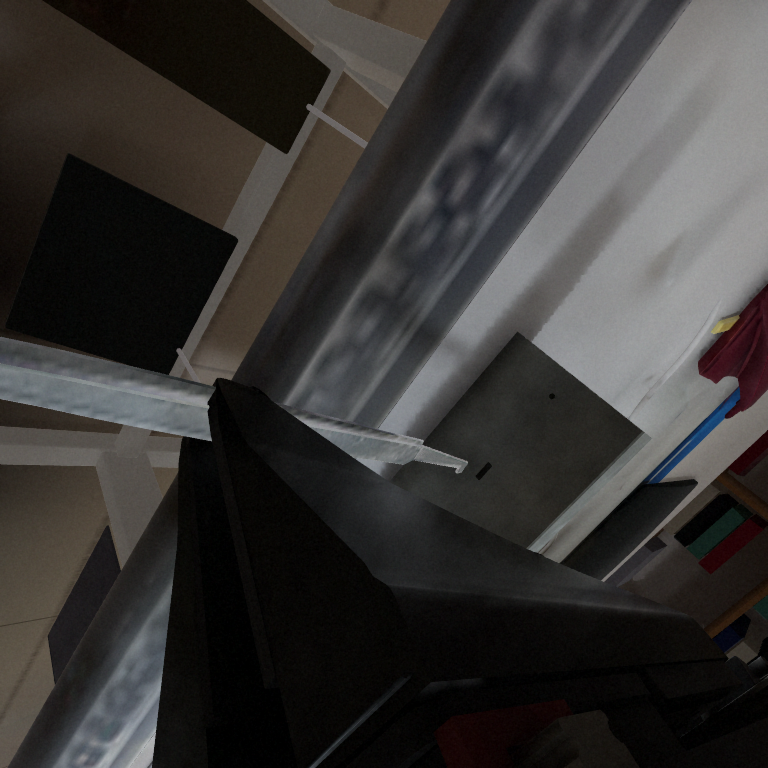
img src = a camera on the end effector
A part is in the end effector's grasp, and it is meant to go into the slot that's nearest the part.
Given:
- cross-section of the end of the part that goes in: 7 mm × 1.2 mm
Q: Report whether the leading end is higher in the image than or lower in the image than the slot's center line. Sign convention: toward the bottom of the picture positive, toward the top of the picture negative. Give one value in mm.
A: 0
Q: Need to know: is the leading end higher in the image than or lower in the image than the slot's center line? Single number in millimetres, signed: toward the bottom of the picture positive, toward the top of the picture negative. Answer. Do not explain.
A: 0
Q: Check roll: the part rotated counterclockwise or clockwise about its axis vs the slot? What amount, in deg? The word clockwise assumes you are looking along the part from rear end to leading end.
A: 1 deg clockwise
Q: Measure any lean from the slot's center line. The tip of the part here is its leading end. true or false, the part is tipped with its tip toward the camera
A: true
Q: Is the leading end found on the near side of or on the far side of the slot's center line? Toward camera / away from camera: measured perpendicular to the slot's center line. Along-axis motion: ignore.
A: Far side
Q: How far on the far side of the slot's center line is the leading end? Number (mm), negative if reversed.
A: 3
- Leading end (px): [464, 467]
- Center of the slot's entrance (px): [483, 471]
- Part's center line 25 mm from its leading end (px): [428, 460]
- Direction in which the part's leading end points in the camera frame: [0.63, 0.22, 0.74]
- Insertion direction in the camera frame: [0.59, 0.22, 0.78]
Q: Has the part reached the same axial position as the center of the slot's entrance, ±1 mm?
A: No
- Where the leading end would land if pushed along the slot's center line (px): [476, 469]
